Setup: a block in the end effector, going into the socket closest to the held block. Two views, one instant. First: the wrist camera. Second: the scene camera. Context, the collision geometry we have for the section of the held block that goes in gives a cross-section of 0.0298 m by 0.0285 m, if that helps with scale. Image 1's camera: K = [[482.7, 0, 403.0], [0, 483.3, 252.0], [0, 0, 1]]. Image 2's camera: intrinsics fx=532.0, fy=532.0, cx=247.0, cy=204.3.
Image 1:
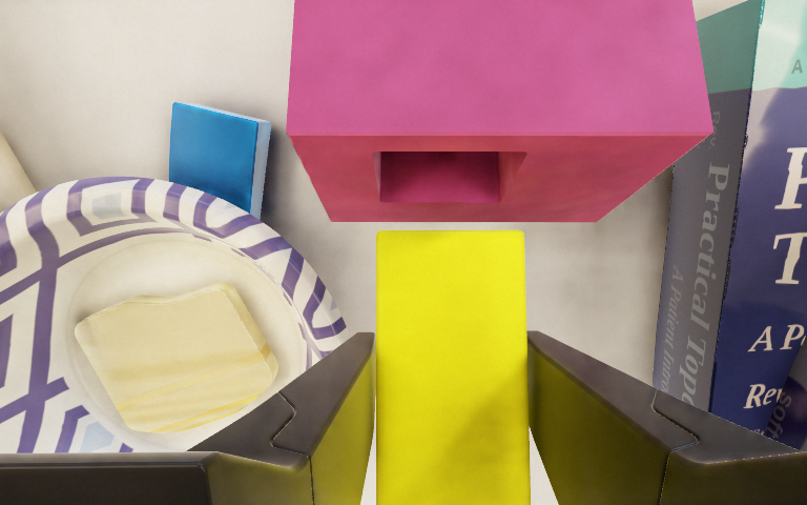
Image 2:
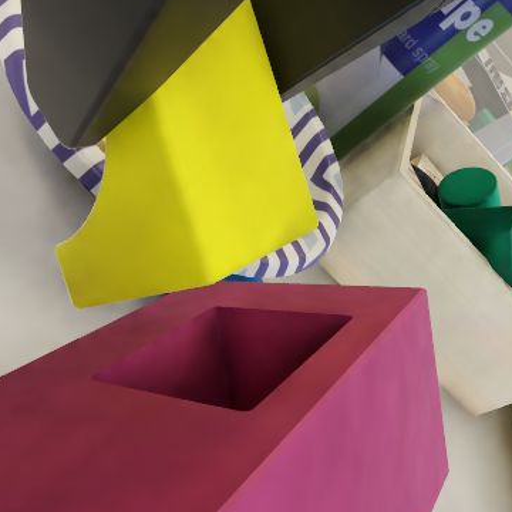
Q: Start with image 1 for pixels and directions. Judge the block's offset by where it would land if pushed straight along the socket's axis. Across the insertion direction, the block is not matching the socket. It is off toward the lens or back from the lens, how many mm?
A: Back from the lens, 1.9 mm.

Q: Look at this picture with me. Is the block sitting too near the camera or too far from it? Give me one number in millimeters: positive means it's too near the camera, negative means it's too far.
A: -1.9 mm

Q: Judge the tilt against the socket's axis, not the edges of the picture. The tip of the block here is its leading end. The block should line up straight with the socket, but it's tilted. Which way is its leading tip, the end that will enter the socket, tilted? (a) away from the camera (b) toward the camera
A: b

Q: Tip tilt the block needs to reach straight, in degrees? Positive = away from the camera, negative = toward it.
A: +10°
